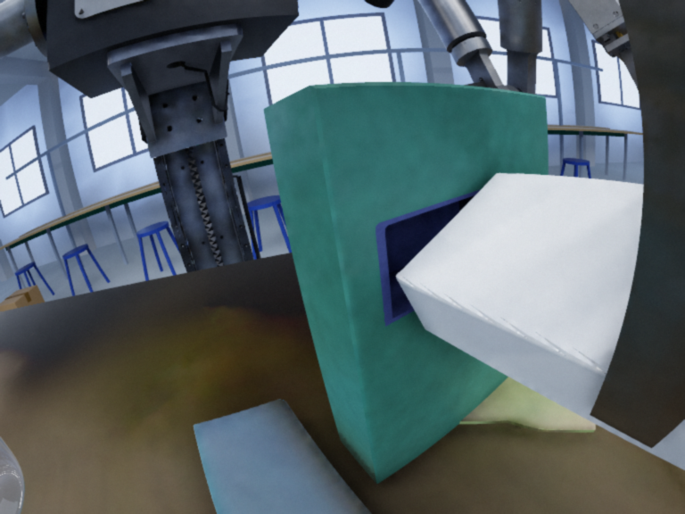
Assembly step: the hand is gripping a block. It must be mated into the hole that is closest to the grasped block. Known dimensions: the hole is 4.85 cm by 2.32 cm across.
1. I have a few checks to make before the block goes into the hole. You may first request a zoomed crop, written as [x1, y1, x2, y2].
[270, 0, 680, 410]
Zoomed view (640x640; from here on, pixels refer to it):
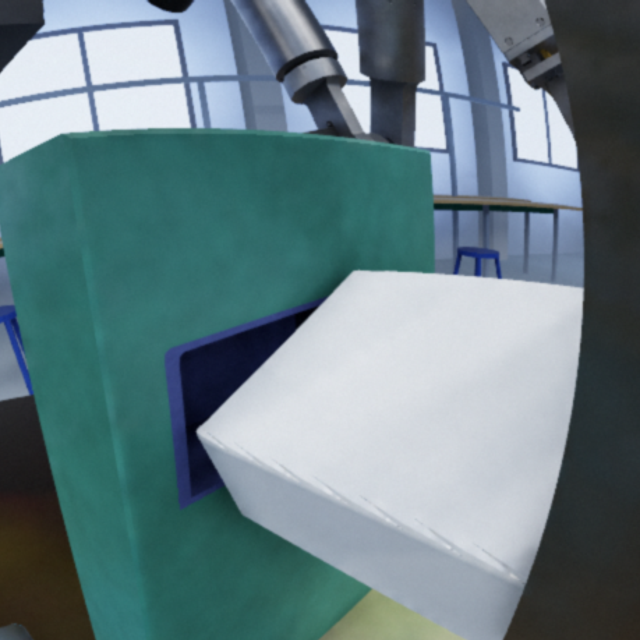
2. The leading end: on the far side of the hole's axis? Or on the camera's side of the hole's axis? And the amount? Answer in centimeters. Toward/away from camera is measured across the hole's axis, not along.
0.06 cm to the camera's side
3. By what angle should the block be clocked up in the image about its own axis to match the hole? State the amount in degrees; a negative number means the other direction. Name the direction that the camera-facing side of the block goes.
22.3
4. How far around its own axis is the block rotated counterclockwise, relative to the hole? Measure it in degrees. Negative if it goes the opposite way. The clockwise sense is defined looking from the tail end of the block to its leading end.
22.3
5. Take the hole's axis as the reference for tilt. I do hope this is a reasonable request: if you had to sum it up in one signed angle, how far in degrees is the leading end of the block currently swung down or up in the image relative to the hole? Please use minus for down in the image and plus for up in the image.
-3.5°
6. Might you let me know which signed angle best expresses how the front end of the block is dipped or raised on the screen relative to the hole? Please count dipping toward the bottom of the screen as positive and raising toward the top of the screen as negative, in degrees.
+3.5°
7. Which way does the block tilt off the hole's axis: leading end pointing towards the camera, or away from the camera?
Away
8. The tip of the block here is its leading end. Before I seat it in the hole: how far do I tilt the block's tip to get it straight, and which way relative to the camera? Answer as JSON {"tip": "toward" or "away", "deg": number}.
{"tip": "toward", "deg": 3.8}
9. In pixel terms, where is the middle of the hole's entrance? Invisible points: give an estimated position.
(294, 380)
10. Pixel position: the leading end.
(302, 382)
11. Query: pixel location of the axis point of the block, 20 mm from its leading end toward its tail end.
(406, 407)
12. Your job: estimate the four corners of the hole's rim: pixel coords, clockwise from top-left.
(178, 354), (367, 289), (363, 397), (191, 497)
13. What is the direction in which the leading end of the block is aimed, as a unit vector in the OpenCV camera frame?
[-0.48, -0.20, 0.86]
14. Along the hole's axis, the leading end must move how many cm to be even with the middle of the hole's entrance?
0.22 cm
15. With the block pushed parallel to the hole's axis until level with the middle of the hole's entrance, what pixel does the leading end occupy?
(292, 379)
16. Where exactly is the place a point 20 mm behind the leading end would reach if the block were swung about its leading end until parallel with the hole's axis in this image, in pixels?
(407, 417)
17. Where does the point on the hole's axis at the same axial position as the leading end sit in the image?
(304, 383)
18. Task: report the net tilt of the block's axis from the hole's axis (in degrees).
5.1
